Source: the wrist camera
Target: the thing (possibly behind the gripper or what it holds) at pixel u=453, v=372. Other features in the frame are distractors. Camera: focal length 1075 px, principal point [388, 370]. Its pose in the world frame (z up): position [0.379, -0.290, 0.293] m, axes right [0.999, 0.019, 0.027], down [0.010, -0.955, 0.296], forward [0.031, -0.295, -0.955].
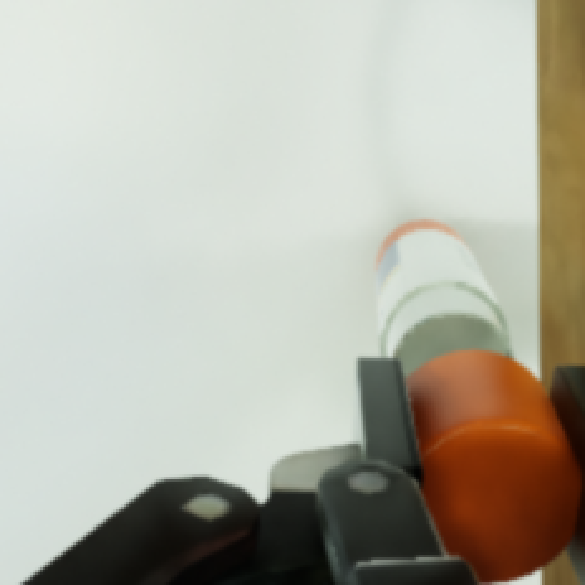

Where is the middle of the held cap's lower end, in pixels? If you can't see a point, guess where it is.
[468, 427]
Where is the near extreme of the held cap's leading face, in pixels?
[447, 352]
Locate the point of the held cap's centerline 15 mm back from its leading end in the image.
[481, 472]
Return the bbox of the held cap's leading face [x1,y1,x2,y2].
[384, 349, 552, 501]
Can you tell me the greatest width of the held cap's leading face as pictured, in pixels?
170
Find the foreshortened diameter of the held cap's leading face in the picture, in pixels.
150
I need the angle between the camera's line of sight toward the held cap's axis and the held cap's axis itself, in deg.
27.5
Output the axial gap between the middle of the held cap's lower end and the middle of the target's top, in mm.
32
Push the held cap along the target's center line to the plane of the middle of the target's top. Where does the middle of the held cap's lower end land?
[452, 369]
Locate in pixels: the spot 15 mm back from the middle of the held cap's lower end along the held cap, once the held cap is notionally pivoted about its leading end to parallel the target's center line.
[478, 462]
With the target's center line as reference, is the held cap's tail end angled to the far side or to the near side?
Far side
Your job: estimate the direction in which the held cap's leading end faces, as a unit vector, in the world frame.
[-0.04, 0.11, -0.99]
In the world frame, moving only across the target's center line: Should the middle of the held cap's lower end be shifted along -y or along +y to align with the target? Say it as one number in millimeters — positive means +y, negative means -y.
0
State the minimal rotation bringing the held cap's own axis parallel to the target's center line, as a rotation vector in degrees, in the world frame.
[-6, -2, 0]
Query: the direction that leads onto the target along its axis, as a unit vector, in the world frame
[0.00, 0.00, -1.00]
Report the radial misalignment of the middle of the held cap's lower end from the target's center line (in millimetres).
1
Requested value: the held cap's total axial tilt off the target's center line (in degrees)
6.4
